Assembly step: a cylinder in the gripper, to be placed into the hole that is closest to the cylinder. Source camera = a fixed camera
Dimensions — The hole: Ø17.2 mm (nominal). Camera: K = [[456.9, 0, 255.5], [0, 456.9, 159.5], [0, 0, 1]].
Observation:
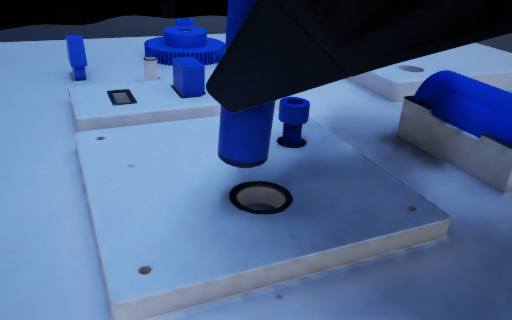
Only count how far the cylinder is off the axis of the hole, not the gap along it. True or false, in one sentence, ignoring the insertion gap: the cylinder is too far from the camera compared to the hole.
False, it is not too far from the camera.
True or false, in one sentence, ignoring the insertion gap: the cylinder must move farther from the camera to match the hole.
True, it must move farther from the camera.
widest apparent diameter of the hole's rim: 49 px
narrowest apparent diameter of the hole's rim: 26 px
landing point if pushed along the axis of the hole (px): (240, 201)
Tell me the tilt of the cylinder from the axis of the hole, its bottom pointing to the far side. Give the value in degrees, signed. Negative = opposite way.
+4
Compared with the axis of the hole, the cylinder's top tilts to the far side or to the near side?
near side
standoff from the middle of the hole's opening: 17 mm
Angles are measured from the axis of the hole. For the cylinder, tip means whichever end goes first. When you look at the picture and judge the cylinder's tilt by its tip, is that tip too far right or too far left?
The tip is too far left.
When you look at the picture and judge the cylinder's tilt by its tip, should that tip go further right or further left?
The tip should go further right.
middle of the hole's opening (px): (261, 196)
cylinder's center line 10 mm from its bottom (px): (245, 127)
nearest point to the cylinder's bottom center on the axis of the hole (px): (264, 151)
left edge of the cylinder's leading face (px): (217, 153)
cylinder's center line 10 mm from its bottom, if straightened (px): (243, 126)
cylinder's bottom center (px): (242, 155)
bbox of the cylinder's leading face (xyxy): [217, 143, 267, 169]
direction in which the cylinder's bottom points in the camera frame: [-0.10, 0.86, 0.50]
